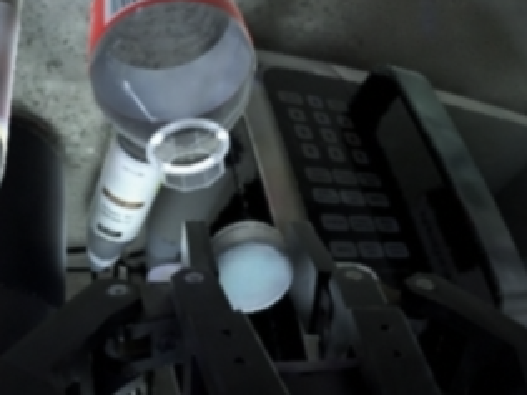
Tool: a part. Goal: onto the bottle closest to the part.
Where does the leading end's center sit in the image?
[245, 259]
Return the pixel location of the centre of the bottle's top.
[192, 171]
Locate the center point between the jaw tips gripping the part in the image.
[244, 247]
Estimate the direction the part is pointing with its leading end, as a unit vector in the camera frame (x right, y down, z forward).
[-0.03, -0.44, 0.90]
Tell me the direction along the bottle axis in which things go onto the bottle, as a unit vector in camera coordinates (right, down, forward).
[-0.12, -0.84, 0.53]
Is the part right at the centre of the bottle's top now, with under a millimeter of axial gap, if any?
No
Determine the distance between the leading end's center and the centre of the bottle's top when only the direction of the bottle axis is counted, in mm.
28 mm
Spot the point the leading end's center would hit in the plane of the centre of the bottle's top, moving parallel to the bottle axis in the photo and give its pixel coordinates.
[228, 188]
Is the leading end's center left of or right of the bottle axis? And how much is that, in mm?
Right, 11 mm
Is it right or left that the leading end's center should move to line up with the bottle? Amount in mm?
Left, 11 mm
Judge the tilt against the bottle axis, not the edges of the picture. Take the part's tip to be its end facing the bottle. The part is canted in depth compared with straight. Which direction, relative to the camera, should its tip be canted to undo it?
Toward the camera
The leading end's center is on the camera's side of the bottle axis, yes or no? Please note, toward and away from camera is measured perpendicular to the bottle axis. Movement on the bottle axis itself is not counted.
No
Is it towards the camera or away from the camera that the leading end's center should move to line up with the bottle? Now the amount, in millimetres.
Towards, 14 mm
